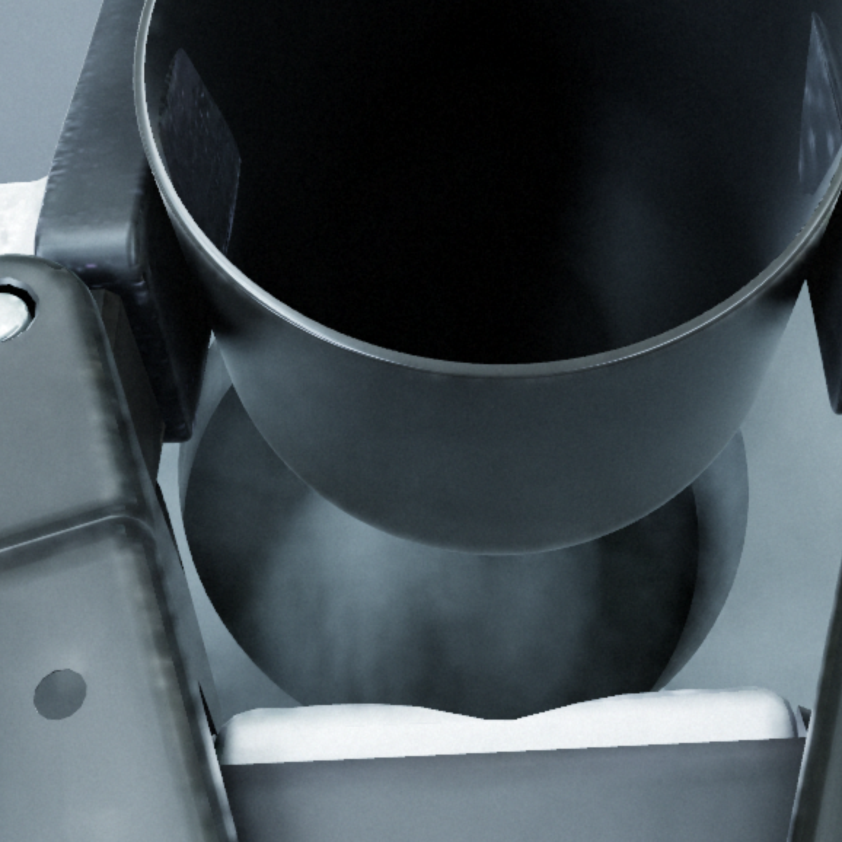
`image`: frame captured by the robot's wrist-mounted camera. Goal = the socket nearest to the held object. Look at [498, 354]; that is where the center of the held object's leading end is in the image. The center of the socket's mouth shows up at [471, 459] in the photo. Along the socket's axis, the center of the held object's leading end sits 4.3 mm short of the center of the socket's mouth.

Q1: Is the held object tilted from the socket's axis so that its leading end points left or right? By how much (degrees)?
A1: right, 8°
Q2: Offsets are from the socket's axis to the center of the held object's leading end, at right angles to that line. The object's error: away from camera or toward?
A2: Away from the camera.
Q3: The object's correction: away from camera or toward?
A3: Toward the camera.
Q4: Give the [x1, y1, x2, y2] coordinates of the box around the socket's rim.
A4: [178, 207, 747, 758]
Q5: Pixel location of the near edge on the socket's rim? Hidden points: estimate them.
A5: [362, 737]
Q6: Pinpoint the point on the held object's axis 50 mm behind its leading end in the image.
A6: [501, 67]
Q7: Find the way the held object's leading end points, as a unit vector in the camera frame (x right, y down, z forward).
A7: [-0.02, 0.50, 0.86]
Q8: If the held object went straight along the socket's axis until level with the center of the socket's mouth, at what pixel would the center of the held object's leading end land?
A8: [491, 370]
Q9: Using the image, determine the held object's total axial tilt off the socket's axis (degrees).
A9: 9°
